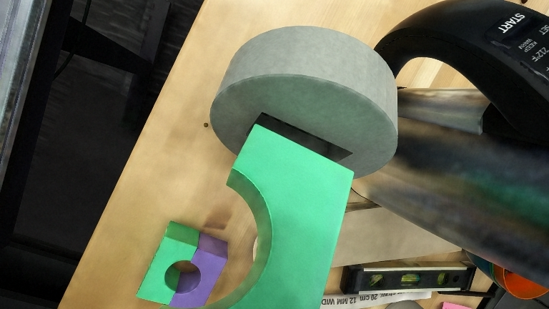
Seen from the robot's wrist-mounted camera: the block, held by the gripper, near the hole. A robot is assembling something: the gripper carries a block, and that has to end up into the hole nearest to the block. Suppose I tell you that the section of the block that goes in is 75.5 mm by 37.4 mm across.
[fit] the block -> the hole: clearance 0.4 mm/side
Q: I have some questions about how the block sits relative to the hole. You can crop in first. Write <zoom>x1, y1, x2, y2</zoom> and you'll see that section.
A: <zoom>160, 9, 460, 309</zoom>
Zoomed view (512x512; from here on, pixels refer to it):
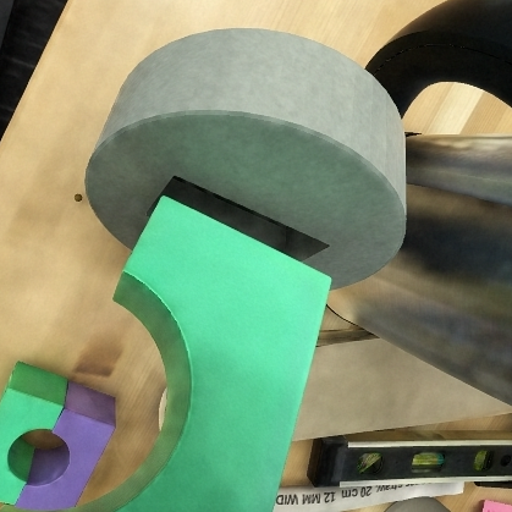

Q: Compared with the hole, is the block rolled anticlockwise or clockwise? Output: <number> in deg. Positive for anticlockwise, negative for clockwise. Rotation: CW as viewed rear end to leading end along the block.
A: 8.0

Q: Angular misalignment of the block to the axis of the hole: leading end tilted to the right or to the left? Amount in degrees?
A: 8.7° right

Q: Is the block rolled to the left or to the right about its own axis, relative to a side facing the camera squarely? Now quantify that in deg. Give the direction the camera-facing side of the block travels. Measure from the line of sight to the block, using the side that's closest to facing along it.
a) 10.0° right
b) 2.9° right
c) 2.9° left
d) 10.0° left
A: a

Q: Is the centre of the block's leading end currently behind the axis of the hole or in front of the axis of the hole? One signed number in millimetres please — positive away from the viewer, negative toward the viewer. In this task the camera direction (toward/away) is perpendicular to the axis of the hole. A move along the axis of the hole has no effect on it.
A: -4

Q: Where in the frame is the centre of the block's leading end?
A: x=233, y=253

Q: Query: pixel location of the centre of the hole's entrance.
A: x=234, y=229

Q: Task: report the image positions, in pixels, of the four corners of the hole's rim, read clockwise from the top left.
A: x=173, y=174, x=330, y=245, x=281, y=272, x=144, y=215

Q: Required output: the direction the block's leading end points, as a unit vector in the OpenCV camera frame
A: [0.36, -0.81, 0.47]

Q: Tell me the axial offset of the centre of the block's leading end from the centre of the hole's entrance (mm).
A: 14

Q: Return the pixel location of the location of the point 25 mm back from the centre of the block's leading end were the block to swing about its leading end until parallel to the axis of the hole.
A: x=222, y=307
